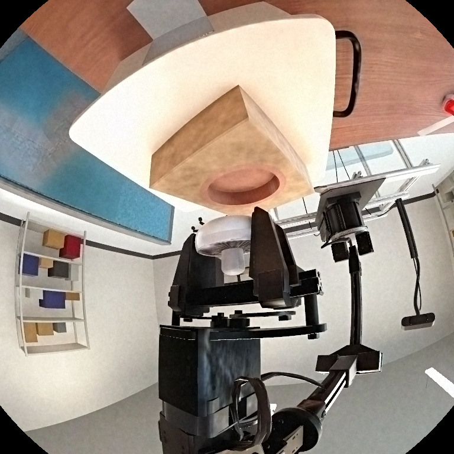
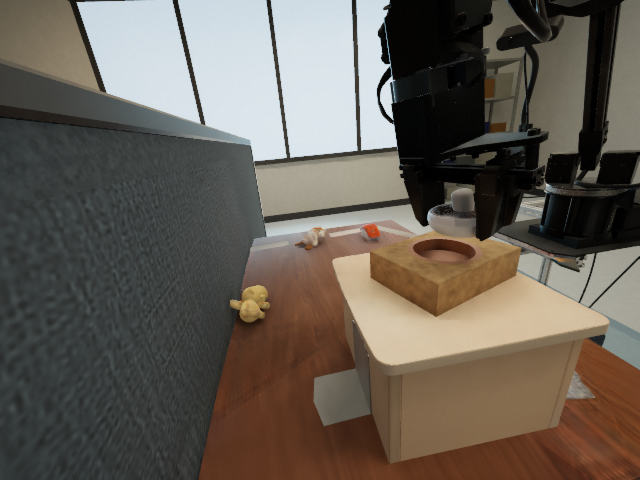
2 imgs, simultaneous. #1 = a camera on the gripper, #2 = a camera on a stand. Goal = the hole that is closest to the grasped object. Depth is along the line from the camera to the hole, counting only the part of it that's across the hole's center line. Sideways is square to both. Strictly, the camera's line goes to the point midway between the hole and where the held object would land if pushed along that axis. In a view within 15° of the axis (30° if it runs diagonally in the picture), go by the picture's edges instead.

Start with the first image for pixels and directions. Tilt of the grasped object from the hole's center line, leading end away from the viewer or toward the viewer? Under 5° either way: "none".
none

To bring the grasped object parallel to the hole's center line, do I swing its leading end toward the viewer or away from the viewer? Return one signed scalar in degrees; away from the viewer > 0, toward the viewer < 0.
-1

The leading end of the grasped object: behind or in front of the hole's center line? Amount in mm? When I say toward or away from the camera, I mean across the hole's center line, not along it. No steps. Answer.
behind, 7.0 mm

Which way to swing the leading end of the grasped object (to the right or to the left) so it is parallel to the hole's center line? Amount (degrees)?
0°
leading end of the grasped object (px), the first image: (230, 223)
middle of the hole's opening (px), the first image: (243, 189)
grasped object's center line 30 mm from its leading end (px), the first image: (236, 269)
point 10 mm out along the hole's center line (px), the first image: (246, 203)
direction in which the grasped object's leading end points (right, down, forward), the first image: [-0.11, -0.94, 0.33]
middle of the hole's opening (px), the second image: (443, 249)
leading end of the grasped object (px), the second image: (460, 231)
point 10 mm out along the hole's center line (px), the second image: (444, 238)
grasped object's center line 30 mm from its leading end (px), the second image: (463, 192)
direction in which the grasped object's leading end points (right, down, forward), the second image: [0.11, 0.93, 0.35]
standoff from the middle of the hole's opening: 19.5 mm
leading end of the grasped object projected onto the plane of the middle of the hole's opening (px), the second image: (457, 254)
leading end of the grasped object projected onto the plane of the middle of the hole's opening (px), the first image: (226, 197)
